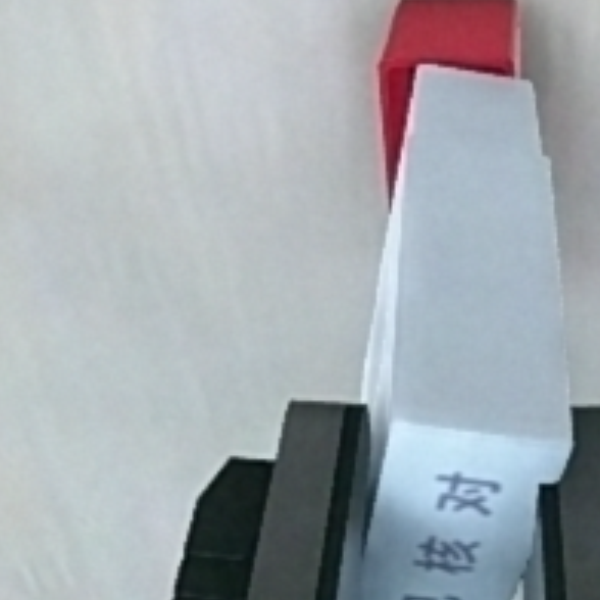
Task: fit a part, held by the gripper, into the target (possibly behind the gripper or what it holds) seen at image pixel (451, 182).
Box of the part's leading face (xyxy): [378, 62, 534, 293]
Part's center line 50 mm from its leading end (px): (446, 463)
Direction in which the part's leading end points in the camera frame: [0.03, -0.43, 0.90]
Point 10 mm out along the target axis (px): (445, 224)
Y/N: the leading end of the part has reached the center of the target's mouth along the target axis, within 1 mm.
Yes
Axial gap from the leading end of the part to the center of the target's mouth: 0.9 mm
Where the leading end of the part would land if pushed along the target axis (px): (452, 182)
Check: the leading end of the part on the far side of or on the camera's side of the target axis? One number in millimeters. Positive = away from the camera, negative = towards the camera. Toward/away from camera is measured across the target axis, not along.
-0.1
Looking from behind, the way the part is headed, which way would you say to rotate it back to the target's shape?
Counterclockwise.
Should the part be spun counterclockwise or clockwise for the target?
Counterclockwise
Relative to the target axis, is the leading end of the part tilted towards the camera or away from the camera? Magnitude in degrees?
Away, 1°
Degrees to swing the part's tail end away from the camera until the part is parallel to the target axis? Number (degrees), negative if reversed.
1
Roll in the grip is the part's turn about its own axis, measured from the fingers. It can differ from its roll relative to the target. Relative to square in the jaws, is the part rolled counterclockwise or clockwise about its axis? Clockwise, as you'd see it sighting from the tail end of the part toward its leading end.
Clockwise
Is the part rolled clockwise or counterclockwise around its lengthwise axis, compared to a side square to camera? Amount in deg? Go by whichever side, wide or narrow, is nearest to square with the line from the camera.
Clockwise, 9°
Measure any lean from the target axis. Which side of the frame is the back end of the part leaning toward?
Right
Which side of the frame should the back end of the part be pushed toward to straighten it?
Left
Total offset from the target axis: 0.2 mm
